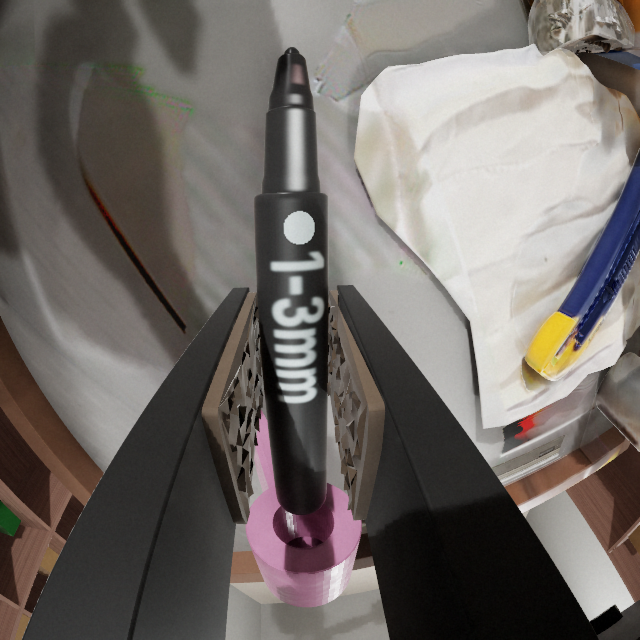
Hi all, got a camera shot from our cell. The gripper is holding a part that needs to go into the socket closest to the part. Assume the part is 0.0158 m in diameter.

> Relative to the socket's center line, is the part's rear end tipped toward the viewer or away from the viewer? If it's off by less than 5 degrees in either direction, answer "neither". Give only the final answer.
Away
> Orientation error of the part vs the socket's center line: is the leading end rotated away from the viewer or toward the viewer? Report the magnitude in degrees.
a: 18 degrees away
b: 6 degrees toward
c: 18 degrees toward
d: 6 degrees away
b
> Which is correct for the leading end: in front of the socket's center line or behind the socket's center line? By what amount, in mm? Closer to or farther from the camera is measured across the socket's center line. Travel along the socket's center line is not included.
7.5 mm behind
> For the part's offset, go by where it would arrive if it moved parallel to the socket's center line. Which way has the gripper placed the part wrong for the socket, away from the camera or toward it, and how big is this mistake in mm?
Away from the camera, 7.5 mm.
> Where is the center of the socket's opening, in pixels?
(303, 521)
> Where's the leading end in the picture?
(301, 498)
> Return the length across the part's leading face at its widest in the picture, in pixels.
48
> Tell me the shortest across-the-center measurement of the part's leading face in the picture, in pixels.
35
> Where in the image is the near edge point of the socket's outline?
(305, 548)
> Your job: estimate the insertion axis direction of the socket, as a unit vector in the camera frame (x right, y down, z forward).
[-0.01, 0.91, 0.42]
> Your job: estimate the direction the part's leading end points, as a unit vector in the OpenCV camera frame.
[0.00, 0.95, 0.31]
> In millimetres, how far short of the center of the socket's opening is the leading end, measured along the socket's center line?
2.6 mm
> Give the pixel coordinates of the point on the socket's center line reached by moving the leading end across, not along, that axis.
(303, 517)
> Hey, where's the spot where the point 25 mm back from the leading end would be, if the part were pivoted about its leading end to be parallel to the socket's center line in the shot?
(298, 448)
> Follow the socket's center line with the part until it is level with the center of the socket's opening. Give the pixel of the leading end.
(301, 503)
